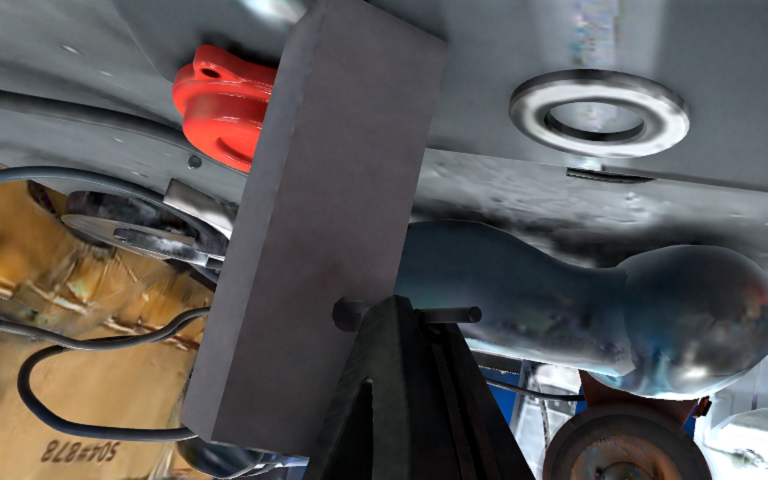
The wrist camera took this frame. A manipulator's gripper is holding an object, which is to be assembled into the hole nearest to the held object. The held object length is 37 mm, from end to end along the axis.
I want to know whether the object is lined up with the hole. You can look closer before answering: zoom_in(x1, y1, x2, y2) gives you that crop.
zoom_in(340, 210, 520, 390)
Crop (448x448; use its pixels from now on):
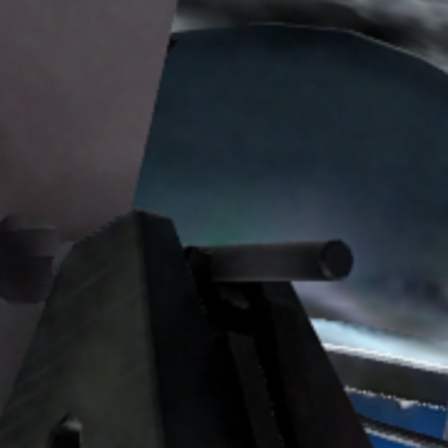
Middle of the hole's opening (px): [23, 259]
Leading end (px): [73, 266]
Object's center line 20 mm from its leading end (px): [198, 263]
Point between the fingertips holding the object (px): [169, 270]
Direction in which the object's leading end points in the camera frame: [-0.46, 0.11, 0.88]
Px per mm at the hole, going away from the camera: 11.4
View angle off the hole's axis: 24°
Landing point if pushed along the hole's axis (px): [67, 266]
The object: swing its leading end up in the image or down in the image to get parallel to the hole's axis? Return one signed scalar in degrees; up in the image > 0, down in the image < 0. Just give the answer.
1
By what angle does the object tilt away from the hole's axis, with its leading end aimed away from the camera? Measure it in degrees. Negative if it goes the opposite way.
0
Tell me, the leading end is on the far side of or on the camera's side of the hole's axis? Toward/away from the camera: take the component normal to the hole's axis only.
Far side
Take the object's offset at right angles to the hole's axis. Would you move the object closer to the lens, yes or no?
Yes
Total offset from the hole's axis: 4.0 mm
